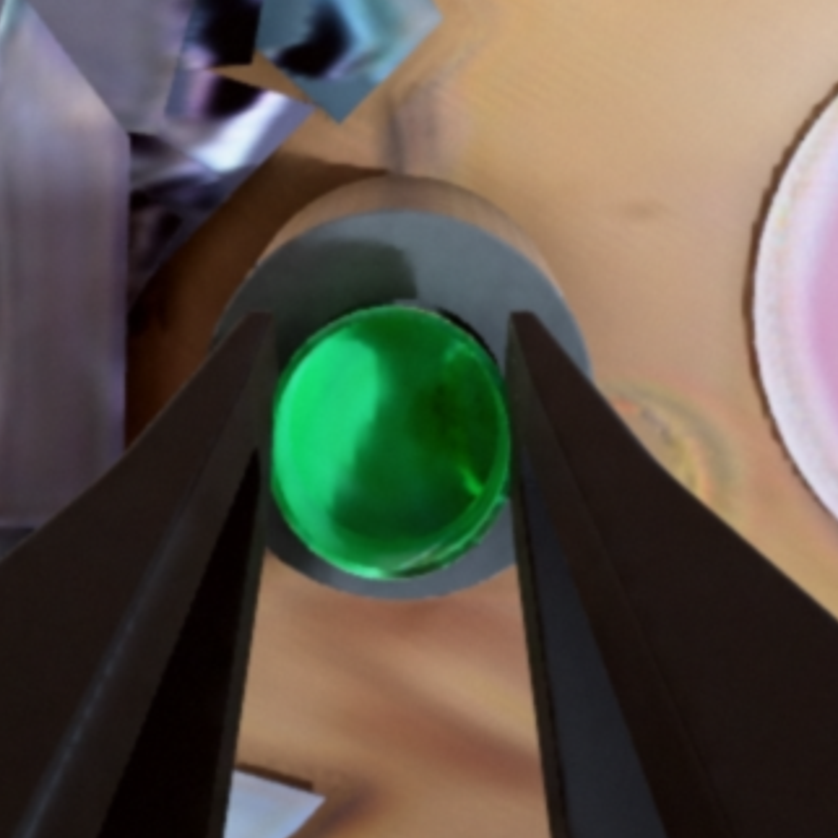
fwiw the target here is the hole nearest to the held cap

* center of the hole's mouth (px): (396, 407)
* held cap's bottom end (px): (394, 423)
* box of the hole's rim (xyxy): [287, 298, 506, 515]
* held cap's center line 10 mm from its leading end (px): (391, 438)
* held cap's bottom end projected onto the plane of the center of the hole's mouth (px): (396, 390)
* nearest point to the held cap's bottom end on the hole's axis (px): (394, 442)
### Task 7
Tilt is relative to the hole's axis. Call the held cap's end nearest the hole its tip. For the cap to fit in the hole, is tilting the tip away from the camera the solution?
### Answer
No
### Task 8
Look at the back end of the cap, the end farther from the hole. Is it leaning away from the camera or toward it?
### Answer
Toward it
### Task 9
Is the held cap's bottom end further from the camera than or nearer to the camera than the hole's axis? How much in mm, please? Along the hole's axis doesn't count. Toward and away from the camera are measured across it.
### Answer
2 mm nearer
